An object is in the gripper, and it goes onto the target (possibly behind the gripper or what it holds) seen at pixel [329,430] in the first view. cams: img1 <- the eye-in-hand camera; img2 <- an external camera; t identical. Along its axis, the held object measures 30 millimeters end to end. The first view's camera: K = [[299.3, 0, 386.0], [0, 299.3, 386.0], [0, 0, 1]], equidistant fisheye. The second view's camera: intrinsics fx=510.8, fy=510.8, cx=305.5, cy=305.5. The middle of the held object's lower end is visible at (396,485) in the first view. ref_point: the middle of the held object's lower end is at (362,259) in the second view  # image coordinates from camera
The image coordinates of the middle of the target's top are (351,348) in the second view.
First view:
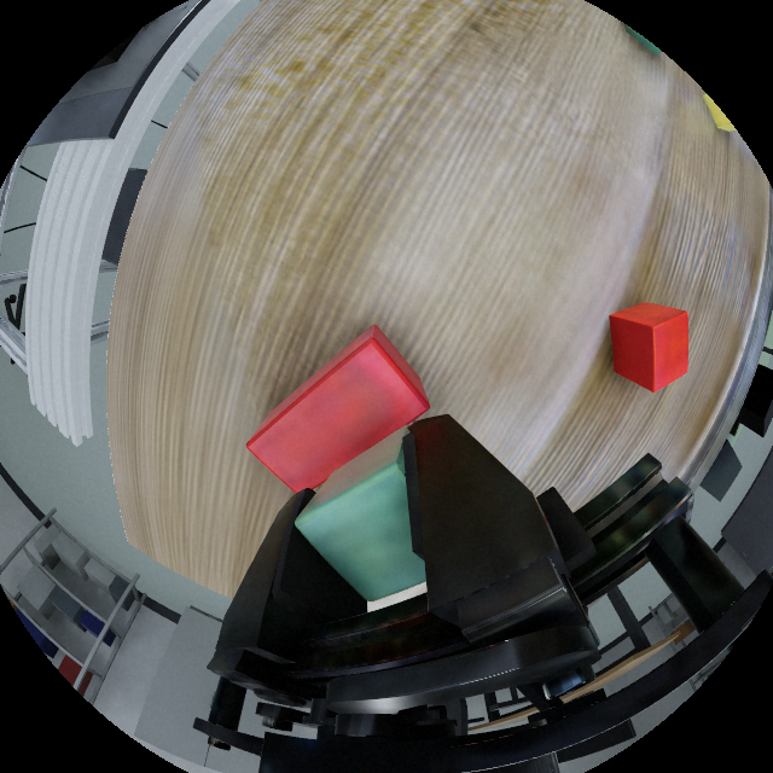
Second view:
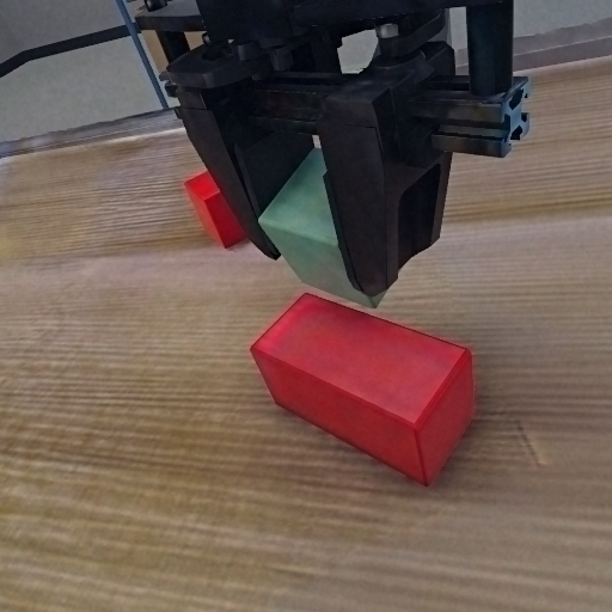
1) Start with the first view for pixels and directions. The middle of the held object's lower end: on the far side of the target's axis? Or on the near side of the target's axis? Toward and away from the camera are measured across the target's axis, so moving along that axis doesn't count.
far side
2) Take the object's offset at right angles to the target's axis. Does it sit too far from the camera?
Yes.
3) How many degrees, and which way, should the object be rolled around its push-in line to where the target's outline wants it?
2° counterclockwise.
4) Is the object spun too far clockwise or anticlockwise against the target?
clockwise
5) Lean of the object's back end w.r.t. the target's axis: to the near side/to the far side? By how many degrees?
near side, 11 degrees
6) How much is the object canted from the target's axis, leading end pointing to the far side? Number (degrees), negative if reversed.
11
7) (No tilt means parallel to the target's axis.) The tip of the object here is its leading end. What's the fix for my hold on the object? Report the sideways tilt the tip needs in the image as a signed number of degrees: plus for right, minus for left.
-10°
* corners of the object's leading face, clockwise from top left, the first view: (331,471), (408,421), (463,497), (386,538)
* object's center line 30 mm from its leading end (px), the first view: (380,546)
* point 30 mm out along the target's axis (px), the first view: (310,490)
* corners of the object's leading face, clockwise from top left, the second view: (350,215), (426,233), (375,312), (301,284)
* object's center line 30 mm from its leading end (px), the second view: (324,190)
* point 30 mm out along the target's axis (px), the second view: (328,268)
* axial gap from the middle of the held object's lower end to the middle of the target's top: 13.0 mm
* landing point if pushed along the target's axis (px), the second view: (369,291)
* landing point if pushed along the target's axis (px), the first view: (395,461)
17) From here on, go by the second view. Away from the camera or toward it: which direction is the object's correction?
Toward the camera.
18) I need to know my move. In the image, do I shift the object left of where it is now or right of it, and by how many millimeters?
Left of it, 9.5 mm
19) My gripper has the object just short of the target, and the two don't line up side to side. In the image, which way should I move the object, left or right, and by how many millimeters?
Left, 9.5 mm
